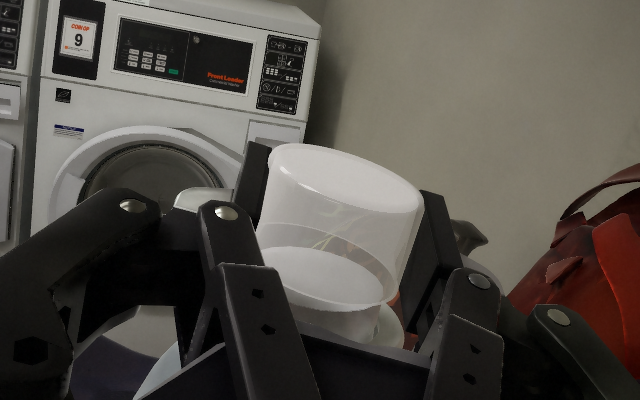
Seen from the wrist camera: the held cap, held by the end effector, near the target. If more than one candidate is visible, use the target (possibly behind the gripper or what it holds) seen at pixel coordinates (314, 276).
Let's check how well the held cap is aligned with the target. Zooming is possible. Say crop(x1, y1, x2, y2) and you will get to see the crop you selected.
crop(150, 90, 450, 390)
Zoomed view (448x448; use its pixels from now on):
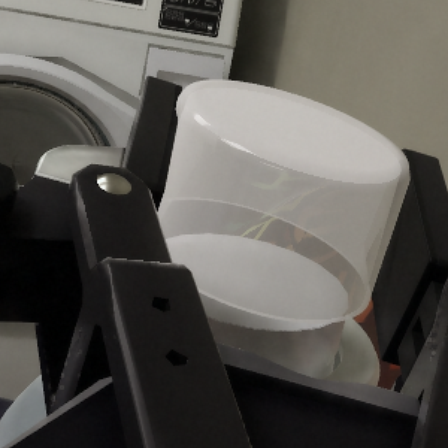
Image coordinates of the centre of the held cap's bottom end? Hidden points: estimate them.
x=253, y=255
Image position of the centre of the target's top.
x=245, y=277
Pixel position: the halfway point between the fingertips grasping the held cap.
x=274, y=157
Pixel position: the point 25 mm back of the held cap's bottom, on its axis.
x=295, y=132
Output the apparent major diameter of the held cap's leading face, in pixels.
248 px
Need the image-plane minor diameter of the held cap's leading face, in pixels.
100 px
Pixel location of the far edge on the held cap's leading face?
x=262, y=212
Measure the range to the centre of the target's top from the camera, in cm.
19.8 cm
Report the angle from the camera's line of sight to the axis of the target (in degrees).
66°
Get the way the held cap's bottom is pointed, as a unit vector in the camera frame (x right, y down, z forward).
[-0.30, 0.90, 0.32]
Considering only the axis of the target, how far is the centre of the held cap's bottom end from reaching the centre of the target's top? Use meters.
0.0065 m
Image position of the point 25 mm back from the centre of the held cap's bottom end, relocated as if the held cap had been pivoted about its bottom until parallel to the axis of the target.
x=281, y=128
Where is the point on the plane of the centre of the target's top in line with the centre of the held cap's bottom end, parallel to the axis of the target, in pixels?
x=246, y=287
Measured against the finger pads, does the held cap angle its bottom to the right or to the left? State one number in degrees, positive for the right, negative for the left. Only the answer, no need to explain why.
0
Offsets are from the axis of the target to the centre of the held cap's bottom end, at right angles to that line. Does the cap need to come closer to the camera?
No.
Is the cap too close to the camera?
Yes.
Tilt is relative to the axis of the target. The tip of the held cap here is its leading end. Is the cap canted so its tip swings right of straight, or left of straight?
Left
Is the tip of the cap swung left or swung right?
It's swung left.
